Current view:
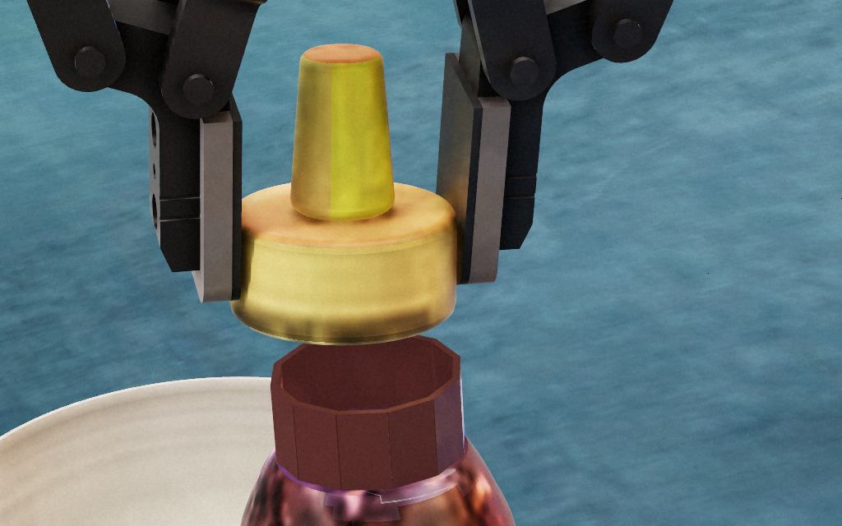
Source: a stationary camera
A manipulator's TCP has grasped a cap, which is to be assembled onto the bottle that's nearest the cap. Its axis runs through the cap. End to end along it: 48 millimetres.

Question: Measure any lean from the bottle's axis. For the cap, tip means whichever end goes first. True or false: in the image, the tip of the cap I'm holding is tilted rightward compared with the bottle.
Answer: False
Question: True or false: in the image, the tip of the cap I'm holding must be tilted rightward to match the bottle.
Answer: True
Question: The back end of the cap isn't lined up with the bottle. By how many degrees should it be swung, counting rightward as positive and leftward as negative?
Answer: -4°
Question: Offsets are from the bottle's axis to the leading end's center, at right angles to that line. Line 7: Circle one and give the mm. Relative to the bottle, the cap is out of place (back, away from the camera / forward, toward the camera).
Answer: Back, away from the camera, 3 mm
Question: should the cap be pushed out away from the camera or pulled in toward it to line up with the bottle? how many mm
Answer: pulled in toward the camera, 3 mm
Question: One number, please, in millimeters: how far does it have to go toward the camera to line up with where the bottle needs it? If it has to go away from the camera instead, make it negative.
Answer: +3 mm
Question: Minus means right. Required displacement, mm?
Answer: -3 mm
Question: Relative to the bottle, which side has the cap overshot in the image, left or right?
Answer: Left
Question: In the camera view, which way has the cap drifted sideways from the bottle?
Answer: To the left
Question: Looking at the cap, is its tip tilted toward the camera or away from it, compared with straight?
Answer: toward
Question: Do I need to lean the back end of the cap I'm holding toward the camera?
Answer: Yes.
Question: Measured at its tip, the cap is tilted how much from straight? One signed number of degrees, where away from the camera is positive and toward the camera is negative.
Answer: -5°
